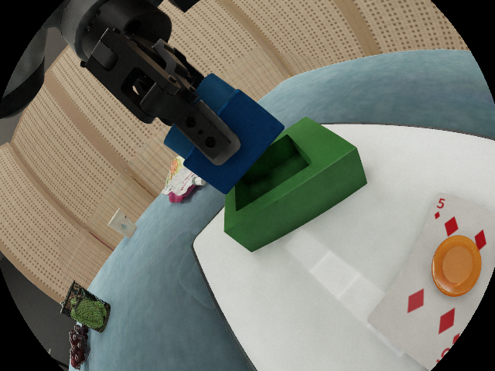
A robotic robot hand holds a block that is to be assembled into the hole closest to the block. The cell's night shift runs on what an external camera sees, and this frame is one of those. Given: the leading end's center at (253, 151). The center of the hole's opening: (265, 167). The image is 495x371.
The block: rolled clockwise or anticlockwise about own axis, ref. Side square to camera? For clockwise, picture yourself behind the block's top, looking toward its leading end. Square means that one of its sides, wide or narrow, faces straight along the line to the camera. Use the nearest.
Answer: Clockwise

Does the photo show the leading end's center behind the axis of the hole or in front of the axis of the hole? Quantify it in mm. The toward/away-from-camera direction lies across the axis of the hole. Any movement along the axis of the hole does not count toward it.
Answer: 0 mm

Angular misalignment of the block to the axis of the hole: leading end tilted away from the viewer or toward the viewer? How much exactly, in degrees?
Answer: Toward, 10°

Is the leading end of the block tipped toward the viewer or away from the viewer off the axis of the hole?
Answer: Toward

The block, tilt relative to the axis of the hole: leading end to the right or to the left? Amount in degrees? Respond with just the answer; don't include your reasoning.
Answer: Right, 13°

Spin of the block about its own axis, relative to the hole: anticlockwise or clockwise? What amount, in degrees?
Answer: 0°

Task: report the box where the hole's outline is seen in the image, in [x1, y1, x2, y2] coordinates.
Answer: [234, 133, 313, 212]

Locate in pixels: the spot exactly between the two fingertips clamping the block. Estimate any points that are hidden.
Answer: (233, 141)

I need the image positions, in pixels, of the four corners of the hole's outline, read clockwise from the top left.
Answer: (234, 170), (287, 133), (313, 162), (235, 212)

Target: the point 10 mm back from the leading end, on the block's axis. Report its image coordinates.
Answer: (243, 143)

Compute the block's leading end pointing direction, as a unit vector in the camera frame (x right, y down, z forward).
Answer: [0.78, 0.57, 0.27]

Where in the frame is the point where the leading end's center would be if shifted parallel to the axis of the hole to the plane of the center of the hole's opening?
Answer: (265, 166)

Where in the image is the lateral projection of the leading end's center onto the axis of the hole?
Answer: (253, 151)
